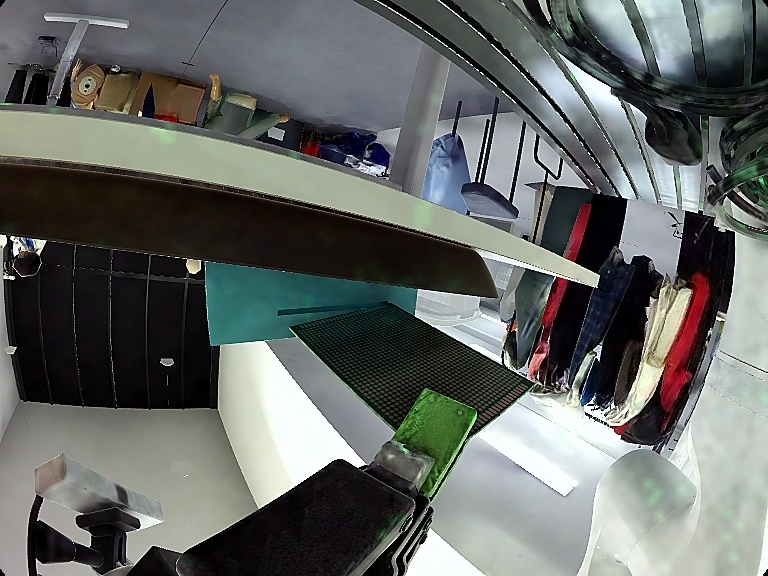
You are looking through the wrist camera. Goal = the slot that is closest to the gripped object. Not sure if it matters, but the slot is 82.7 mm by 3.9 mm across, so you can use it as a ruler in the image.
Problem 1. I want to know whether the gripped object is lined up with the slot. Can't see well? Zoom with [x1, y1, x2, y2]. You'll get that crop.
[280, 230, 590, 540]
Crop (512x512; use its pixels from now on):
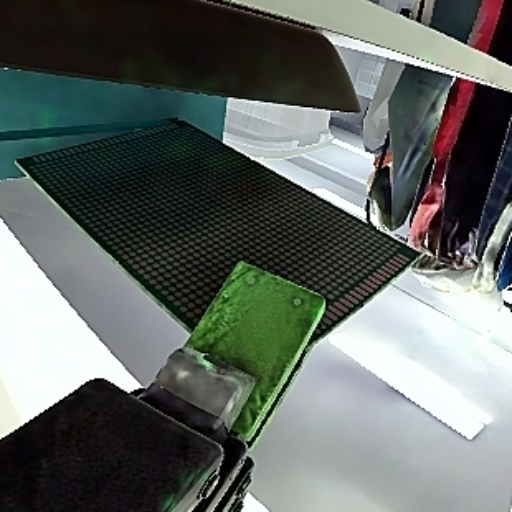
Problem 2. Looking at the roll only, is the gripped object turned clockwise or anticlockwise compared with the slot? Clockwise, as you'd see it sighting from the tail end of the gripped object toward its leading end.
anticlockwise
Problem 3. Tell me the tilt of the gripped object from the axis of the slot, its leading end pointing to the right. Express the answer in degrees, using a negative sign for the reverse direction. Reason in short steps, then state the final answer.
Leading end at (106, 139)
50 mm back along its center line: (186, 197)
If it were straight, that would be at (169, 188)
The difference has a component of 18.8 px to the right
At about 2.66 px/mm, that's 18.8 / 2.66 = 7.1 mm
Its tail end leans asin(7.1 / 50) = 8° that way, so its leading end points to the left
=> -8
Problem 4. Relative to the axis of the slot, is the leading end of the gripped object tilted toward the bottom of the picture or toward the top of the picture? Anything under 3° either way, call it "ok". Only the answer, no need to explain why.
up
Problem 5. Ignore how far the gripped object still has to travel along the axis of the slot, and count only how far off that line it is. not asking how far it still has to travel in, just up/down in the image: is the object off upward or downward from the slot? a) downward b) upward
a
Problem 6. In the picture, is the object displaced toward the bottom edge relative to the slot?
Yes
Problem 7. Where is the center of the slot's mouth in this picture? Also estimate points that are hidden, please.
(93, 129)
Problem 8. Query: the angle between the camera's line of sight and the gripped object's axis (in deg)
42
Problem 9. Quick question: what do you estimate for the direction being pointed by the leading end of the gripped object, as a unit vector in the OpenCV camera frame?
[-0.63, -0.33, 0.70]
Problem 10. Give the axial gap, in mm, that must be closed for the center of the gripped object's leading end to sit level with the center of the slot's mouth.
9.0 mm
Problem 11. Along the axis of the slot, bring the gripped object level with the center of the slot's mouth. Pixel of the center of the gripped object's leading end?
(97, 132)
